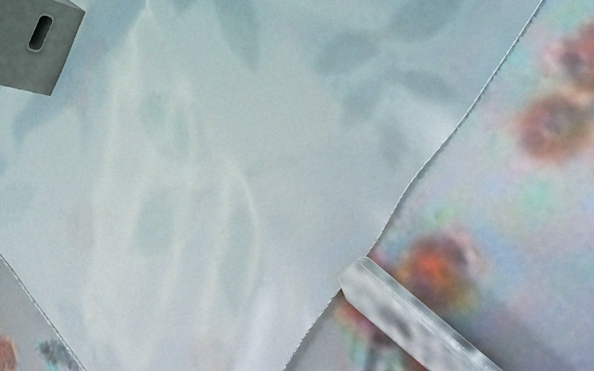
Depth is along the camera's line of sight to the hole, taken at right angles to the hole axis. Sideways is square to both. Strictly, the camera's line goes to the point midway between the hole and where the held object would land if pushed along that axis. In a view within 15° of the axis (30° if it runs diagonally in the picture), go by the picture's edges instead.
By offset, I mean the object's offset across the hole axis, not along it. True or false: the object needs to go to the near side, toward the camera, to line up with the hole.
True

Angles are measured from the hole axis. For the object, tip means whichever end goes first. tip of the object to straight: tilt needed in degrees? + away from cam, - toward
+5°

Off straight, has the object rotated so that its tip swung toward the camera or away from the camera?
Toward the camera

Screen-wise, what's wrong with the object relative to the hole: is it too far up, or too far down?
It's too far up on the screen.

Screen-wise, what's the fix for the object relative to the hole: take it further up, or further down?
Take it further down on the screen.

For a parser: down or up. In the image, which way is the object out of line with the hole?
up
